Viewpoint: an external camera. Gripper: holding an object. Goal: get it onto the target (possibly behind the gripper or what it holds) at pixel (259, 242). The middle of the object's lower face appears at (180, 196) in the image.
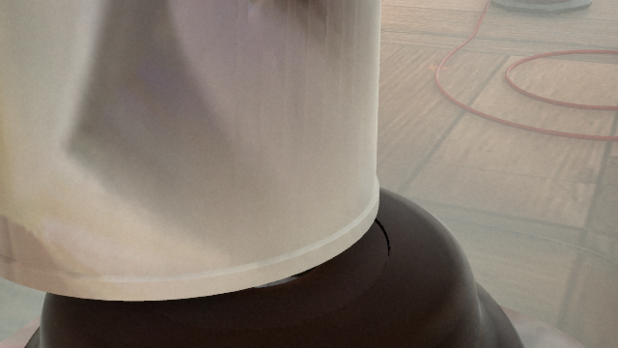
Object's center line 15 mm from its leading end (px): (173, 105)
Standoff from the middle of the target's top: 5.3 mm
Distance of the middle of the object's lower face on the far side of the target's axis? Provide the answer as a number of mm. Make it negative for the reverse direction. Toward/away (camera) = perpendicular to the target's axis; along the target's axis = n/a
8.2
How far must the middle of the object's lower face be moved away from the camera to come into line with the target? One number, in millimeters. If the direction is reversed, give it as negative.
-8.2
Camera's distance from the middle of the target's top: 11.2 cm
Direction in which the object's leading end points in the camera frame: [0.00, 0.93, 0.36]
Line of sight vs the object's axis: 67 degrees
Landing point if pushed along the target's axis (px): (184, 225)
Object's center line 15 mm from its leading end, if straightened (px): (168, 108)
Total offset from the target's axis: 14.1 mm
